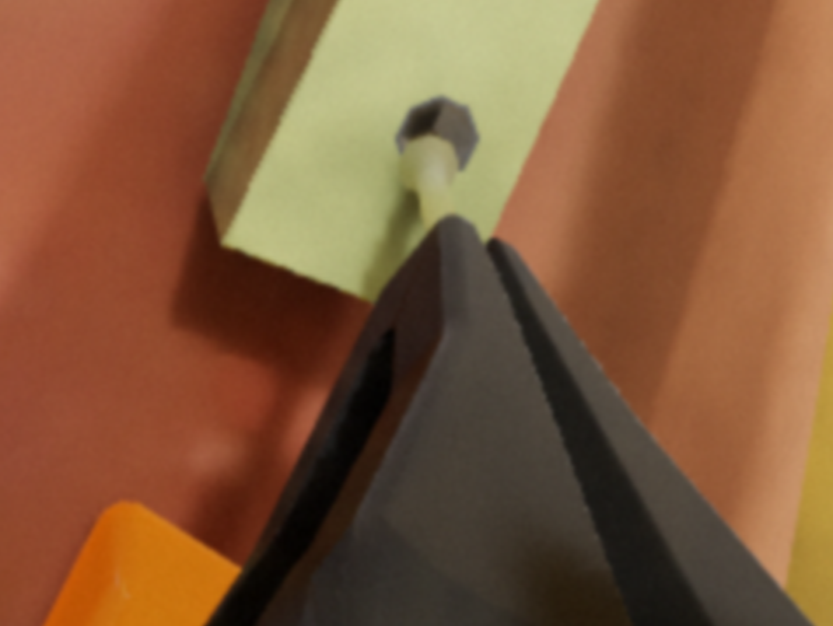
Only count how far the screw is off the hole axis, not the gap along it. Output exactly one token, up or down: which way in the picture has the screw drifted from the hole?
down

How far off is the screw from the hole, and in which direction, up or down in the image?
2.6 mm down

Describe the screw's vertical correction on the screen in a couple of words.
Move it up

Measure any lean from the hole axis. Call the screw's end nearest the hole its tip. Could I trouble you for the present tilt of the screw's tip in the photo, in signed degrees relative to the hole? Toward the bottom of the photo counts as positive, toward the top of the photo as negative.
-4.6°

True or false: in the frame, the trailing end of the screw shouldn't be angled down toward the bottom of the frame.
True

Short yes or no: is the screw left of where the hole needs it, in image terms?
Yes

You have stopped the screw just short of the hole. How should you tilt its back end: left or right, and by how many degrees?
Right, 8.6°

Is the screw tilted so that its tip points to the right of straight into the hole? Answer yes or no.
yes

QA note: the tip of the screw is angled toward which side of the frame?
Right
